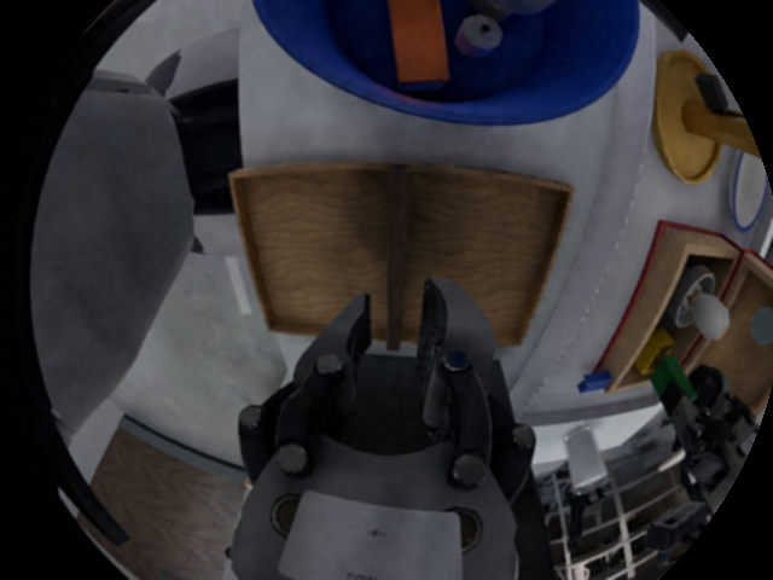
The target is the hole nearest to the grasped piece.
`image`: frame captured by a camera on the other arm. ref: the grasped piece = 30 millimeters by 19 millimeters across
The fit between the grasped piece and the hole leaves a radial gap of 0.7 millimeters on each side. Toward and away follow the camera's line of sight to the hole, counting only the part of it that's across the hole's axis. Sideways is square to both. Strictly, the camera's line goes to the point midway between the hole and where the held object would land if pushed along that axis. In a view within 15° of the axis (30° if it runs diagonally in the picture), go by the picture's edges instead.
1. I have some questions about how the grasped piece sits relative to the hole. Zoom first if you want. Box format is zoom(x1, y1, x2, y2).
zoom(580, 300, 710, 430)
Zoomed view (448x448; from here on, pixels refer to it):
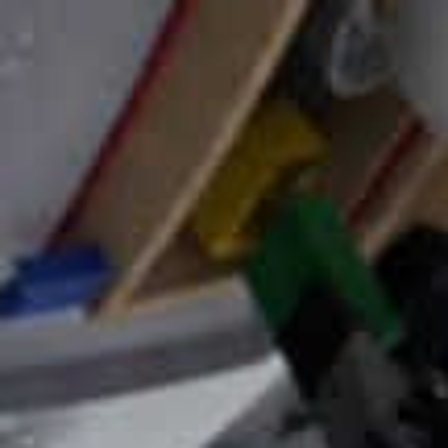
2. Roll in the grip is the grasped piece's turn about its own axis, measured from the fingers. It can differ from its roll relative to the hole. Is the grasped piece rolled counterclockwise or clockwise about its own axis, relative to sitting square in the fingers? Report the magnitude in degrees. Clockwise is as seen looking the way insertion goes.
0°
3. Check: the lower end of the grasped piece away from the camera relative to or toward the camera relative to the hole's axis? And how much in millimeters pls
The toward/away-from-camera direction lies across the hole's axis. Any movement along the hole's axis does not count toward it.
Unclear from this view: probably between 9 mm toward and 6 mm away. I'd look again from closer, or from another side.
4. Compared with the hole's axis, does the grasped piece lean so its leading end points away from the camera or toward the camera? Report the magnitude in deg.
away, 1°
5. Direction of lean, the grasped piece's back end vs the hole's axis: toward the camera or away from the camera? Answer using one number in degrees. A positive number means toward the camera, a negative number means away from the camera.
1
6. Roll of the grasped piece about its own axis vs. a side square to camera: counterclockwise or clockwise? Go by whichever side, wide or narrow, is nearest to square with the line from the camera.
counterclockwise
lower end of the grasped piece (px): (272, 211)
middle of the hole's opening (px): (270, 204)
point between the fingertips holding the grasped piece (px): (322, 299)
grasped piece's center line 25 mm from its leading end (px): (311, 278)
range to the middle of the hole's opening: 31.1 cm
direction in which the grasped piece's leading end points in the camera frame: [0.10, -0.58, 0.81]
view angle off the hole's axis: 69°
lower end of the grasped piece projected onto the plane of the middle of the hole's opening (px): (271, 209)
